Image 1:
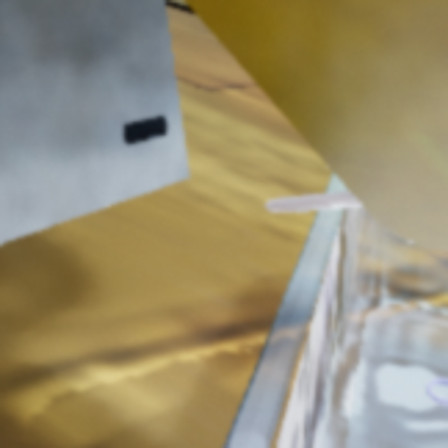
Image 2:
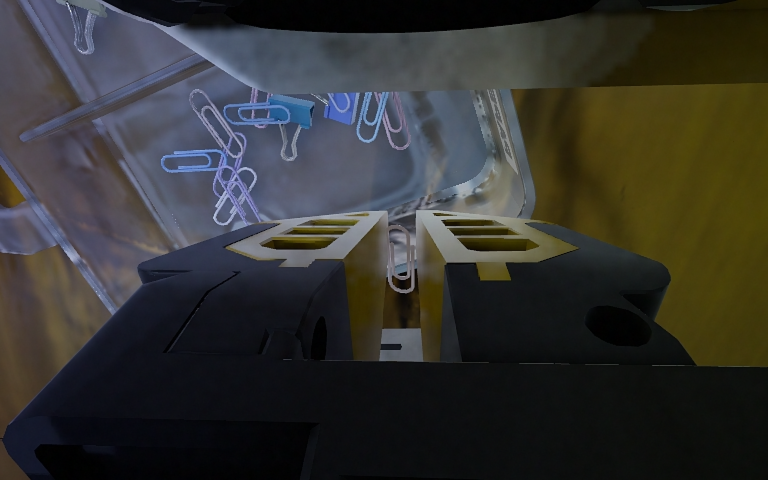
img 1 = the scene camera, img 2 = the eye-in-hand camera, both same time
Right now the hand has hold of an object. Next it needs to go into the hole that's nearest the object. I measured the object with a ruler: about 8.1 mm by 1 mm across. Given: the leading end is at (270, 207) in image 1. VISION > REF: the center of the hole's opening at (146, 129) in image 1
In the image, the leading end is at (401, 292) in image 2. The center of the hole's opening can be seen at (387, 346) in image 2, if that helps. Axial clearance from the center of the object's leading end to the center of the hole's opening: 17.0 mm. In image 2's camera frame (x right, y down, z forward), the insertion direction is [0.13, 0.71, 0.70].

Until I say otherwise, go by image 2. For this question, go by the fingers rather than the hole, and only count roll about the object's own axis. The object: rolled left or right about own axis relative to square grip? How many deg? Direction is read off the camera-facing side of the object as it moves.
Left, 14°
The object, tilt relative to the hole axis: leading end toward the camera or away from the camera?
Away
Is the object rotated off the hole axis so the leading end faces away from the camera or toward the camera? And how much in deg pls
Away, 2°
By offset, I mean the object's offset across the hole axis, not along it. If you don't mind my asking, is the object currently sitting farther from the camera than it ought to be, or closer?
farther
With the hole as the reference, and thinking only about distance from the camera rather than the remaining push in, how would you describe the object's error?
Further from the camera than the target
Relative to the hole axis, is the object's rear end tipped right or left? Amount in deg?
Right, 4°
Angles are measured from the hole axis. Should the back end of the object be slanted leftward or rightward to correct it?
It should be slanted leftward.
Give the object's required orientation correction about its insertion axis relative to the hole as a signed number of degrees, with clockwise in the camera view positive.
-13°
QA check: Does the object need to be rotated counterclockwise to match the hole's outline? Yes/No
Yes
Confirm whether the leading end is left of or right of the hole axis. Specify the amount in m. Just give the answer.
Right, 0.0076 m
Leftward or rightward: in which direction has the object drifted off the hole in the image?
Rightward
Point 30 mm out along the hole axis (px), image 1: (398, 98)
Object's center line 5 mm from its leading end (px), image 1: (314, 202)
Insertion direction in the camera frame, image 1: [-0.90, 0.16, 0.40]
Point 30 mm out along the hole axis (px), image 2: (374, 289)
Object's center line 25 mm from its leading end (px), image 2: (399, 235)
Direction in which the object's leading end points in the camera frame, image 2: [0.05, 0.69, 0.72]
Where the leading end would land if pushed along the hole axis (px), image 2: (406, 323)
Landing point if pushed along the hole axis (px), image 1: (127, 218)
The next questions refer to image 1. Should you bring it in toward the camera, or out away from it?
Out away from it
